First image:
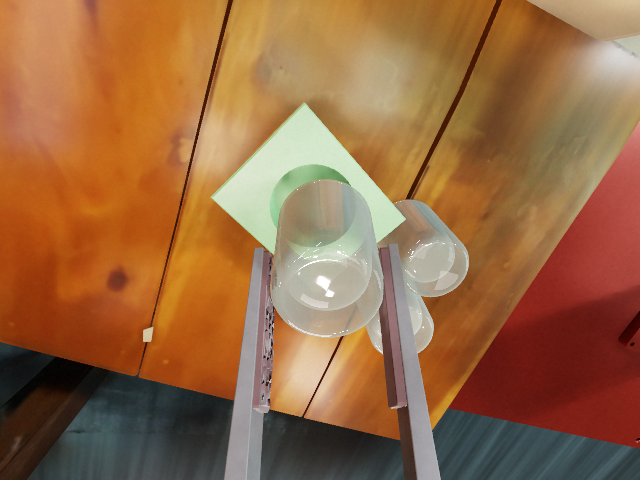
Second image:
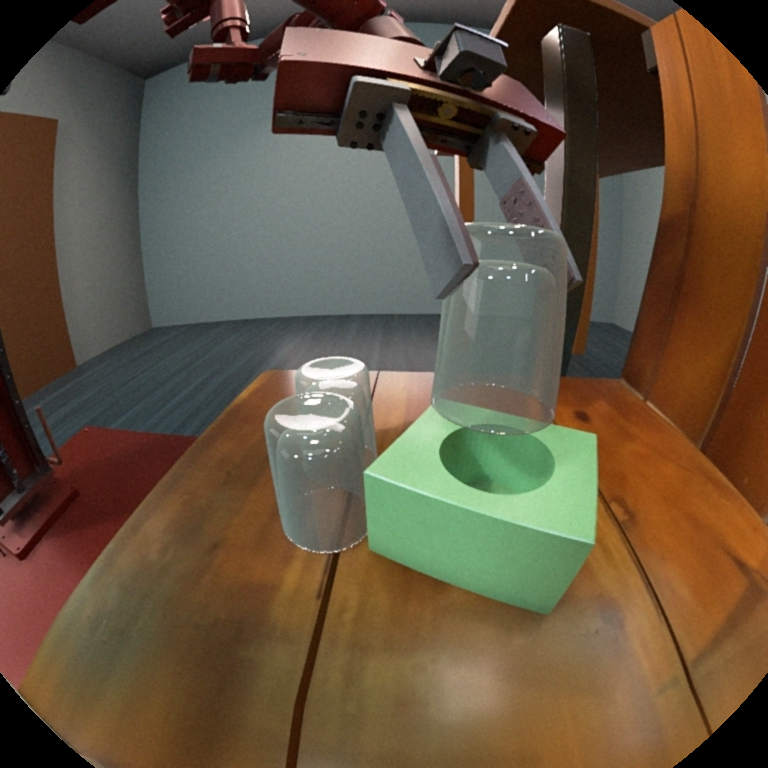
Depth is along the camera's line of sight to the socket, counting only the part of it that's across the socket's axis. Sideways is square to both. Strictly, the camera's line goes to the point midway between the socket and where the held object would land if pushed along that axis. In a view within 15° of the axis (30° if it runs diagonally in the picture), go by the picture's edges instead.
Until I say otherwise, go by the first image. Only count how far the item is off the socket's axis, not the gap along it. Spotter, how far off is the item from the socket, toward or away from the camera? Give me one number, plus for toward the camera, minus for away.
-2.7 mm
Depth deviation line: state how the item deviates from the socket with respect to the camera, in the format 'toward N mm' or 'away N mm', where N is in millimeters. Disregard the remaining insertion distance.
away 2.7 mm
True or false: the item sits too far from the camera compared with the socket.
True
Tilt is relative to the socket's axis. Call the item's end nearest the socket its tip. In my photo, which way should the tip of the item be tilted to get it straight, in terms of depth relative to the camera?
Away from the camera
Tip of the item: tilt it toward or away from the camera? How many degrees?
Away, 2.8°
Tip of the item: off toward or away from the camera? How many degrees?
Toward, 2.8°
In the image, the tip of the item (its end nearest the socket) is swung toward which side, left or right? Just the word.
right
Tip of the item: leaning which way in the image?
Right
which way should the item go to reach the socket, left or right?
left
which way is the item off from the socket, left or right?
right
